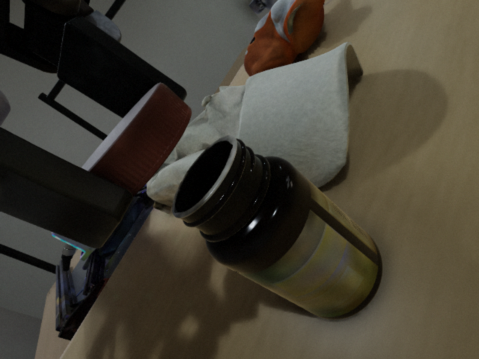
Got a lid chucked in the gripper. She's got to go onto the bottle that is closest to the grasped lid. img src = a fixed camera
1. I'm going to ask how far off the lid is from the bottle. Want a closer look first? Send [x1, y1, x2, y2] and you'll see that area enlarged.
[30, 50, 310, 330]
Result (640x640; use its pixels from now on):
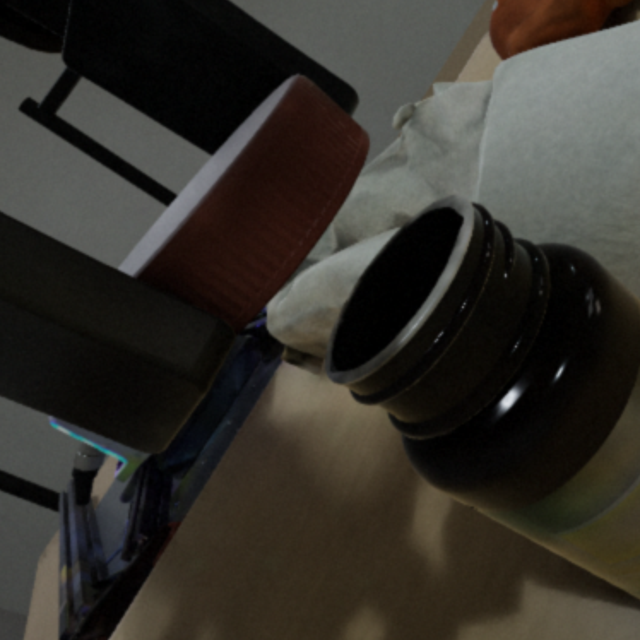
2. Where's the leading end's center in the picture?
(263, 249)
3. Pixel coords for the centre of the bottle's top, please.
(392, 283)
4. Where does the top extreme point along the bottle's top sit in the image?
(457, 192)
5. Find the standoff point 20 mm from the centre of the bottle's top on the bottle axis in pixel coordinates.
(282, 204)
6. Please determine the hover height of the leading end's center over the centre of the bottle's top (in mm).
19.3 mm
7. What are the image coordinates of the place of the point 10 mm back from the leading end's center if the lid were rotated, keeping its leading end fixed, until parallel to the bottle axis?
(193, 202)
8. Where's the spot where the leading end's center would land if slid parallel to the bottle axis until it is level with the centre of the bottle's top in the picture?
(378, 325)
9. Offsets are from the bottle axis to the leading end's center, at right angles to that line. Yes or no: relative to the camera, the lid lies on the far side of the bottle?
No
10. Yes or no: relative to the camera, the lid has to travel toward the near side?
No
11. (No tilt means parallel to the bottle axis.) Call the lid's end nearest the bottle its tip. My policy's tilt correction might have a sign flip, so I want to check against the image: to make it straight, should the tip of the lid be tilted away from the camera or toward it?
The tip should be tilted toward the camera.
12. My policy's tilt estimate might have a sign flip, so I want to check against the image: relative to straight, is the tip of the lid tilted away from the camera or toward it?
The tip is tilted away from the camera.
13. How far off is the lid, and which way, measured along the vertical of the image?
6.5 mm toward the bottom
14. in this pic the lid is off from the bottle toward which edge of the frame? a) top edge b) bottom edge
b
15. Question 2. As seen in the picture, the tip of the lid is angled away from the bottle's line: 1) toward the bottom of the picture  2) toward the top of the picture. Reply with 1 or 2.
1
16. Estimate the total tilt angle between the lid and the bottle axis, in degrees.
4 deg
